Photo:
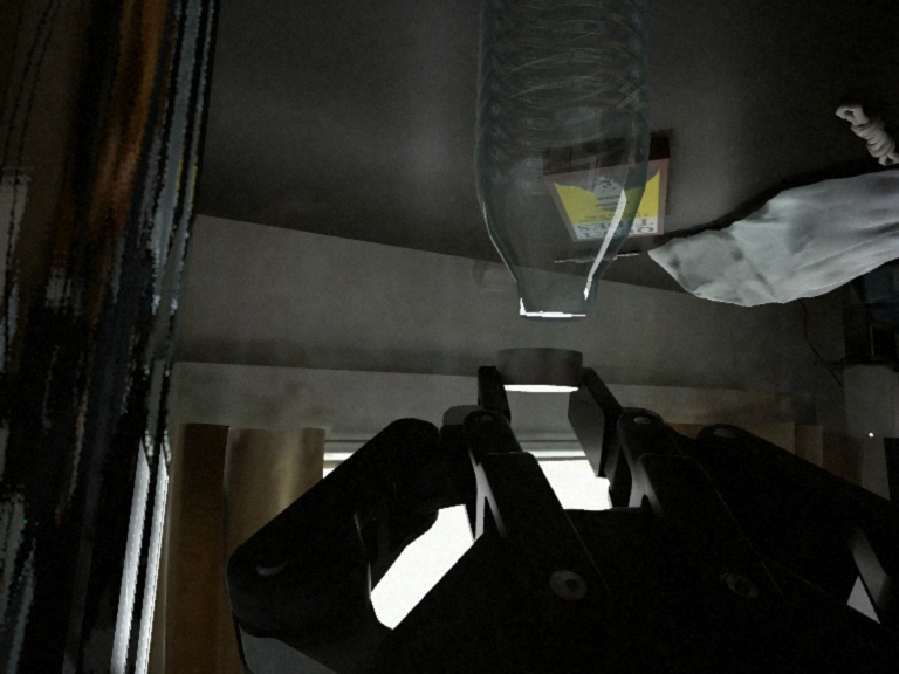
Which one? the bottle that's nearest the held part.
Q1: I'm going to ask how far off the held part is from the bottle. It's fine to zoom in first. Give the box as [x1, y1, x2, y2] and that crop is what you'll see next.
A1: [440, 250, 620, 430]
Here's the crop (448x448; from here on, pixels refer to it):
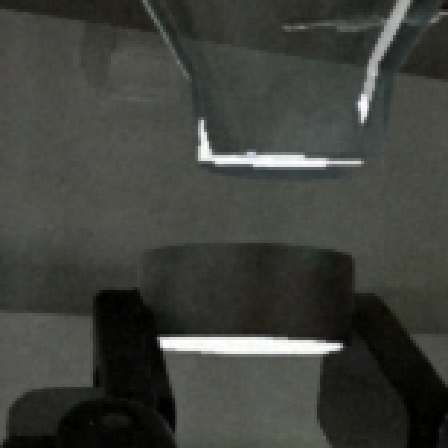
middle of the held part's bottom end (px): (244, 259)
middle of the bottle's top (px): (289, 165)
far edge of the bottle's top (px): (287, 180)
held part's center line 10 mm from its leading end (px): (243, 331)
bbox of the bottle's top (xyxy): [197, 148, 383, 180]
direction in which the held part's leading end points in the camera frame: [0.04, -0.98, 0.18]
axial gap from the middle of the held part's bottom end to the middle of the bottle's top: 13.0 mm
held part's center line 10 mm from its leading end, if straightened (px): (243, 331)
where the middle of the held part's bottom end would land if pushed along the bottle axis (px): (245, 167)

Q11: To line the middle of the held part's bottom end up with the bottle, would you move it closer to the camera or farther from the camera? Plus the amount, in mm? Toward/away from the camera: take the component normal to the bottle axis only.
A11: Hard to tell from this view: probably between 6.0 mm closer and 4.0 mm farther. A closer look or another angle would help.

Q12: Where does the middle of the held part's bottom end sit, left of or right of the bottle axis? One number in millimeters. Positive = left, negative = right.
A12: 6.0

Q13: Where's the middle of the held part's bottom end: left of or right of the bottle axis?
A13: left

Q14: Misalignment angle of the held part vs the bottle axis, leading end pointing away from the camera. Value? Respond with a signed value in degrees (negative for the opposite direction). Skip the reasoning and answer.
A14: 3
